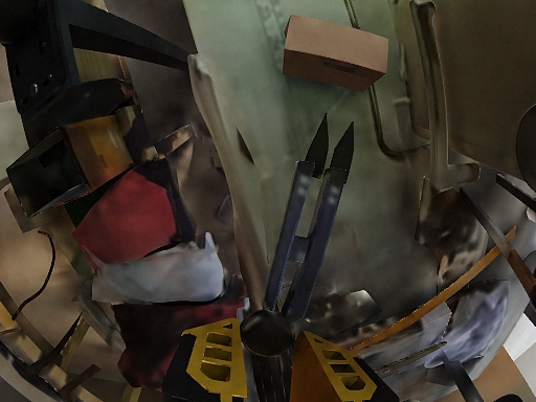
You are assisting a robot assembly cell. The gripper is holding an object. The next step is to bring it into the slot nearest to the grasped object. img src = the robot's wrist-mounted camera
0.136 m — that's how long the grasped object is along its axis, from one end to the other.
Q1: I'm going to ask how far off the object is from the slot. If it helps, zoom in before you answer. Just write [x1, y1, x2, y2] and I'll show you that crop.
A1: [180, 0, 500, 320]
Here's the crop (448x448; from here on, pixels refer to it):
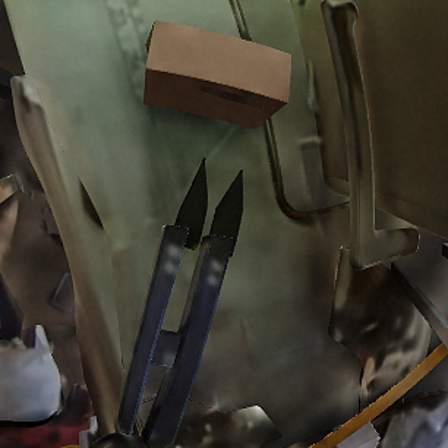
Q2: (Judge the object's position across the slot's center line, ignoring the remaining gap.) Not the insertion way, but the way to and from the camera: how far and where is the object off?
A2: 7.3 mm too close to the camera
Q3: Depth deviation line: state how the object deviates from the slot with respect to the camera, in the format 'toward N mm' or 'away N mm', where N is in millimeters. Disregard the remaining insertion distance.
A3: toward 7.3 mm
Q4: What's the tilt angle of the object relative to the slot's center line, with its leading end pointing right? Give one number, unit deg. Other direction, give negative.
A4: 3
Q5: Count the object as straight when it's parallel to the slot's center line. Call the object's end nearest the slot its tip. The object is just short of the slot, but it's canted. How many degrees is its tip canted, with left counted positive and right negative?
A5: -3°
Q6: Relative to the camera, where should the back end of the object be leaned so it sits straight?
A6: Away from the camera
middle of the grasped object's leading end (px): (223, 163)
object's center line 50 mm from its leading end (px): (190, 297)
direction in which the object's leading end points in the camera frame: [0.26, -0.97, -0.05]
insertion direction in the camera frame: [0.18, -0.97, -0.14]
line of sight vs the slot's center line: 65°
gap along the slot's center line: 30.4 mm
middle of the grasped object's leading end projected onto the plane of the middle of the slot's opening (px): (233, 89)
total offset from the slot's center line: 7.3 mm
